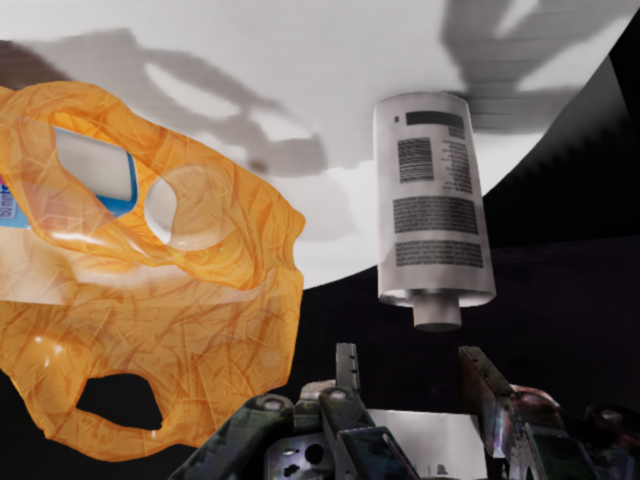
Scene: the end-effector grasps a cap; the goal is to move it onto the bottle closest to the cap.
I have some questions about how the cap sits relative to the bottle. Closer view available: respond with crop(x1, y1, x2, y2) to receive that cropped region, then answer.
crop(250, 220, 510, 480)
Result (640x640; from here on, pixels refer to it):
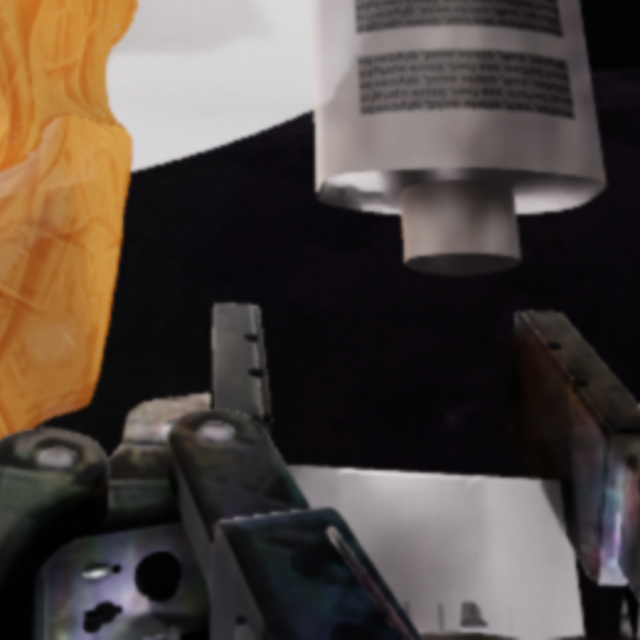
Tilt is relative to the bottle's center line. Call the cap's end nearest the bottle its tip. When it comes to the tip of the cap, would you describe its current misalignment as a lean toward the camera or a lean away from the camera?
Away
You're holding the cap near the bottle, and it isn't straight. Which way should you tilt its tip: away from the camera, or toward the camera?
toward
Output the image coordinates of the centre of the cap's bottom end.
(398, 473)
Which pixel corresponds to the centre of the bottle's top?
(462, 264)
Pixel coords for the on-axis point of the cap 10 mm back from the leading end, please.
(401, 549)
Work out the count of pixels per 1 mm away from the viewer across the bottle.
1.2
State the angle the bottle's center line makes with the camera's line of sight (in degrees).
79
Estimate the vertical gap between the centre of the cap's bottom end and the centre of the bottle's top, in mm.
31.3
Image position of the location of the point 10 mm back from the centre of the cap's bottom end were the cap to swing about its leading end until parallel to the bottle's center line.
(402, 549)
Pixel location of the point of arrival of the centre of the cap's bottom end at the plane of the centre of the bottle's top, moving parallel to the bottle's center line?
(386, 260)
